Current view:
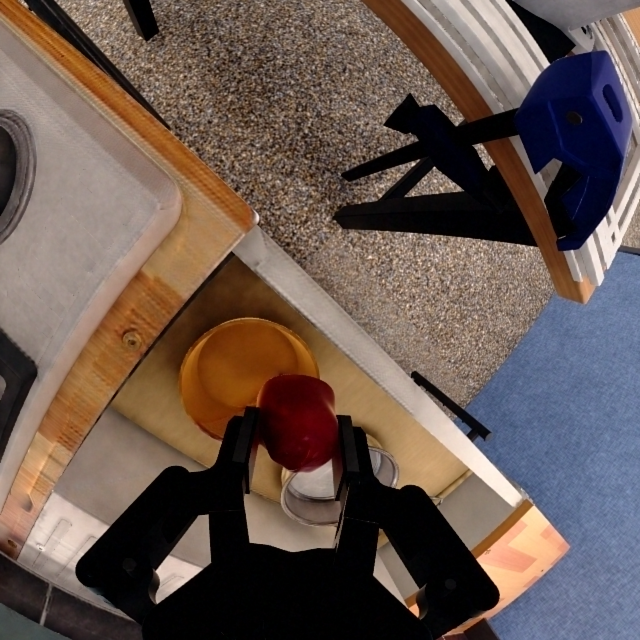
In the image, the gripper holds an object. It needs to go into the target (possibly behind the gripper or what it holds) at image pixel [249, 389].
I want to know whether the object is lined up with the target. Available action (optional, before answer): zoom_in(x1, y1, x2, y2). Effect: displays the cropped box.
zoom_in(120, 230, 510, 620)
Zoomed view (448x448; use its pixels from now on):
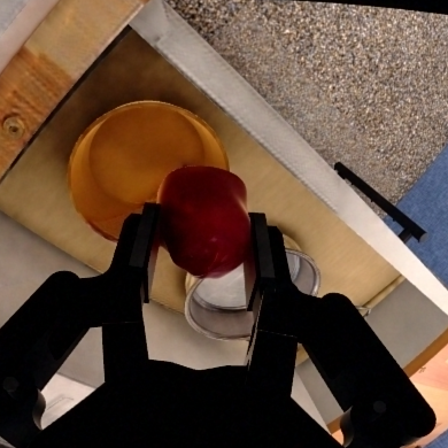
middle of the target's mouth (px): (149, 183)
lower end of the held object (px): (201, 199)
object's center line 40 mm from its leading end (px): (211, 265)
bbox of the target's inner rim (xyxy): [71, 107, 226, 244]
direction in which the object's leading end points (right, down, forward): [-0.16, -0.44, 0.88]
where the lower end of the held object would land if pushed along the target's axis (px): (194, 181)
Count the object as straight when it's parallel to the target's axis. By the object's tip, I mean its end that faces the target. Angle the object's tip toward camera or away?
away
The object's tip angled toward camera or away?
toward
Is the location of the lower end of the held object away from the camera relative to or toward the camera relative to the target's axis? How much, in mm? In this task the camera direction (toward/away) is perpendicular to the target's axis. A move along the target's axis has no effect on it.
away, 5.0 mm
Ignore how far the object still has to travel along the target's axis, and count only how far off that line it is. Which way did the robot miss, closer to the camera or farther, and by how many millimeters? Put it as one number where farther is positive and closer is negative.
+5.0 mm
